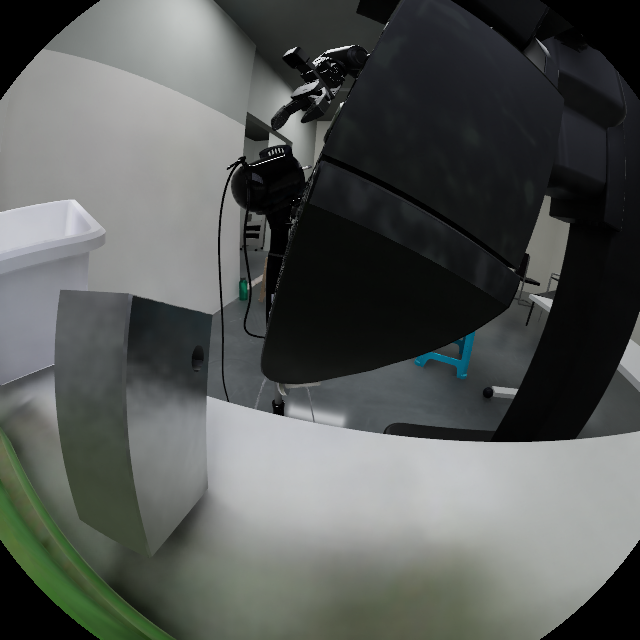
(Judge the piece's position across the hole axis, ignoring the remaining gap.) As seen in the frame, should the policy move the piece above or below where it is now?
Above
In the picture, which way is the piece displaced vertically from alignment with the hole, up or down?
Down
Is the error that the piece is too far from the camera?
No
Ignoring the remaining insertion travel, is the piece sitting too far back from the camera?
No.
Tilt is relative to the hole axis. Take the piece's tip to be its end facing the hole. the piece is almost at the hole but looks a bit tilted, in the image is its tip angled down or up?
its tip is angled down.
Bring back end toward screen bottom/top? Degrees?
Toward screen bottom, 11°
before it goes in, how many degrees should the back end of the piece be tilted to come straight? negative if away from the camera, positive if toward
-9°
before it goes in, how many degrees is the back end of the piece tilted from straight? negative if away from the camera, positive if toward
+9°
